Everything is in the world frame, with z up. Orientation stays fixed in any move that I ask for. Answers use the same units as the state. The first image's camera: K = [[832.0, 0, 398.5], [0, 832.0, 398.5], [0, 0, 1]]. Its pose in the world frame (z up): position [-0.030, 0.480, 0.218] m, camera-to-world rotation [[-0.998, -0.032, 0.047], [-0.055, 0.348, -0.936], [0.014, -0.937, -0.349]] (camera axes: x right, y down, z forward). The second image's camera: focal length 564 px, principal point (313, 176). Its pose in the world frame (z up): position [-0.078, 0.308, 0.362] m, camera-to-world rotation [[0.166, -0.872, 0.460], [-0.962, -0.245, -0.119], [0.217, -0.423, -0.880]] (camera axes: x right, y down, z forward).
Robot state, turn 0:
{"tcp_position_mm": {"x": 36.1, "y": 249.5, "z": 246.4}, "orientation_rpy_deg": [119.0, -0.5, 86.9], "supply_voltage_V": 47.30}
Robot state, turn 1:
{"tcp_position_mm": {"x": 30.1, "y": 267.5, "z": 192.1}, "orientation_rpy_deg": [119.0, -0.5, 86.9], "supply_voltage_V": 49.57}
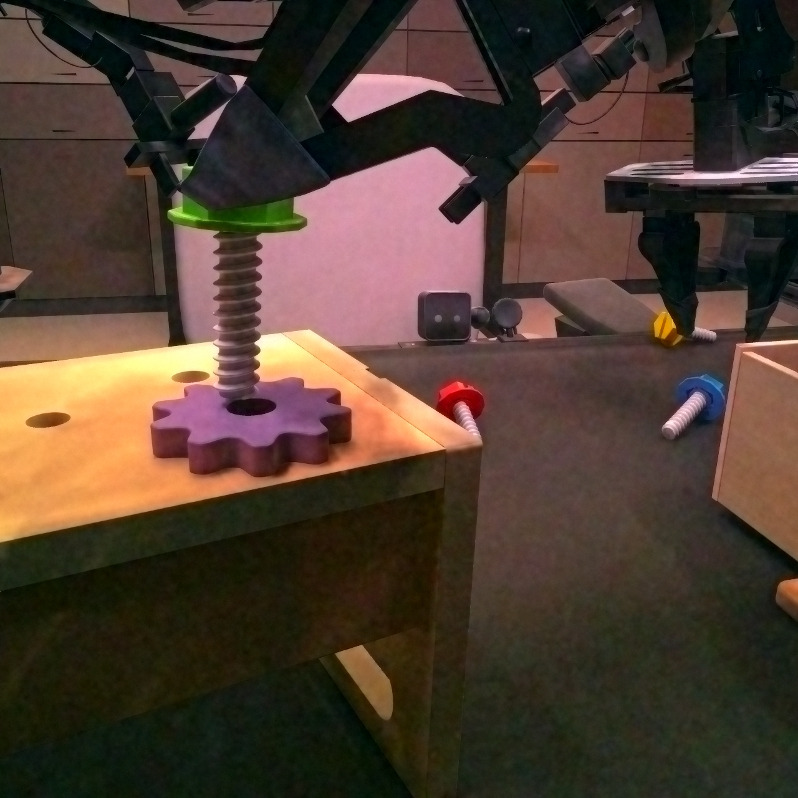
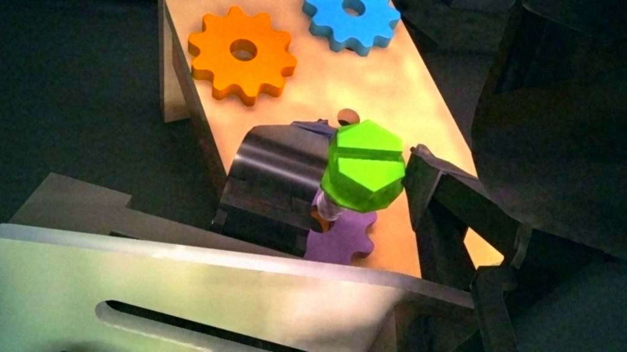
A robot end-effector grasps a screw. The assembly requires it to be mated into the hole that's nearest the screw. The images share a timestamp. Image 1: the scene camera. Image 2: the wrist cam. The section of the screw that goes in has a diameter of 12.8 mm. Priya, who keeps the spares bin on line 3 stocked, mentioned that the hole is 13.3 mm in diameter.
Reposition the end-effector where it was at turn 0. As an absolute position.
{"x": 36.1, "y": 249.5, "z": 246.4}
